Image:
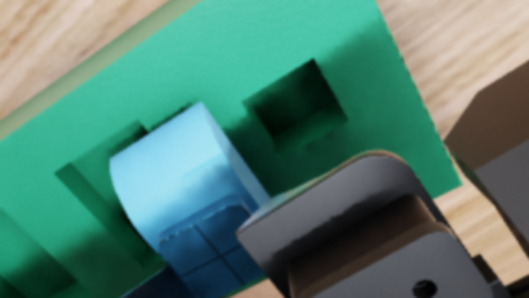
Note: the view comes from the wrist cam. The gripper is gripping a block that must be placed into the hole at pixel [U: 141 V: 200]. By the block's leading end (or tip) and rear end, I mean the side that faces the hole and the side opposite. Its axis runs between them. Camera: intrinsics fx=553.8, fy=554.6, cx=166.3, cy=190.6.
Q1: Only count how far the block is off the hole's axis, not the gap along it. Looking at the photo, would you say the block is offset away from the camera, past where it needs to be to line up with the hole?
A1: No
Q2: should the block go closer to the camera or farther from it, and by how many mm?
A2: farther from the camera, 13 mm
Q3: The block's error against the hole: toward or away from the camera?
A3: Toward
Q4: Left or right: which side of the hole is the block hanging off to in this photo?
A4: right
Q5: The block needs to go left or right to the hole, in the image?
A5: Left
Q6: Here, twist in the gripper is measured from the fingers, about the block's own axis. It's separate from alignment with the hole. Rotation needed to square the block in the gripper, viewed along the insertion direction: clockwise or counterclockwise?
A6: Counterclockwise
